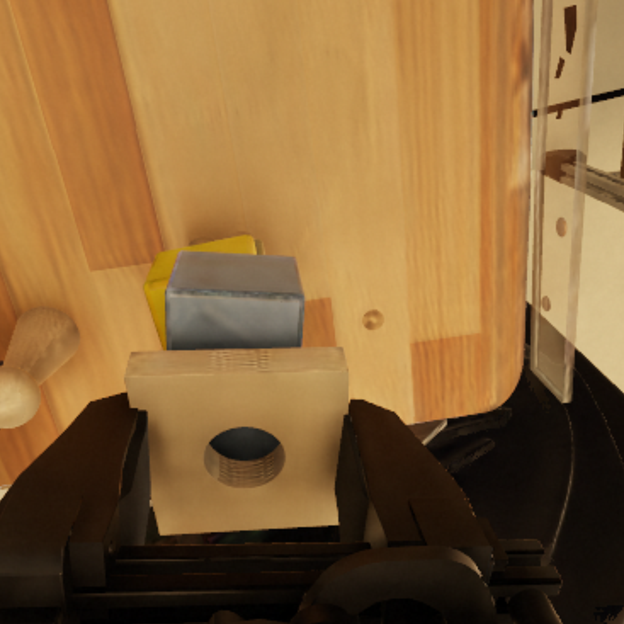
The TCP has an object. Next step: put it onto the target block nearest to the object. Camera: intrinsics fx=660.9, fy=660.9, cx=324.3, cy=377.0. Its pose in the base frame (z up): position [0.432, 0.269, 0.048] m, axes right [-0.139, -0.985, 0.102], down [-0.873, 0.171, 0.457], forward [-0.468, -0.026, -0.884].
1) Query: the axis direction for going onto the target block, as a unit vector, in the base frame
[0.00, 0.00, -1.00]
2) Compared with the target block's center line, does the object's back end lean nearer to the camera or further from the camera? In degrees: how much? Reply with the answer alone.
7° further
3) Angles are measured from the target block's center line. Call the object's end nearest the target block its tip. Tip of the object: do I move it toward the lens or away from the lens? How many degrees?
Away from the lens, 7°
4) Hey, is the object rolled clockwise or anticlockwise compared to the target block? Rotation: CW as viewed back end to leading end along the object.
anticlockwise
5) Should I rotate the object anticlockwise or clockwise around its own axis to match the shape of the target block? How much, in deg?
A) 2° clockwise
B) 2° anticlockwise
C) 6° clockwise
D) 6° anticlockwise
C
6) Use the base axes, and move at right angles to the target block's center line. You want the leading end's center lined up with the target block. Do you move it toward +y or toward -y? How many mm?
3.0 mm +y
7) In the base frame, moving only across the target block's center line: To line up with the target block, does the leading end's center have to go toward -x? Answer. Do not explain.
no
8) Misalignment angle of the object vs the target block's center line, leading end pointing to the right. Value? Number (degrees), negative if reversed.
0
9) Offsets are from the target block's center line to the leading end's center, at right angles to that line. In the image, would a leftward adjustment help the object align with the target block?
Yes
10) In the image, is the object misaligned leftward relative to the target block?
No
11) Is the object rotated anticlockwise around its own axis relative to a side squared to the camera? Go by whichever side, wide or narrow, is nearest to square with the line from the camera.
yes
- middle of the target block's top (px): (233, 417)
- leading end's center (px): (246, 430)
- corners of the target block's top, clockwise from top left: (163, 289), (307, 295), (289, 522), (169, 522)
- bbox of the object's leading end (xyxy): [130, 339, 343, 509]
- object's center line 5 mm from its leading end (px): (246, 445)
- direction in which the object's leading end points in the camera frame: [-0.10, -0.56, 0.82]
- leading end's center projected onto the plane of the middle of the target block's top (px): (246, 418)
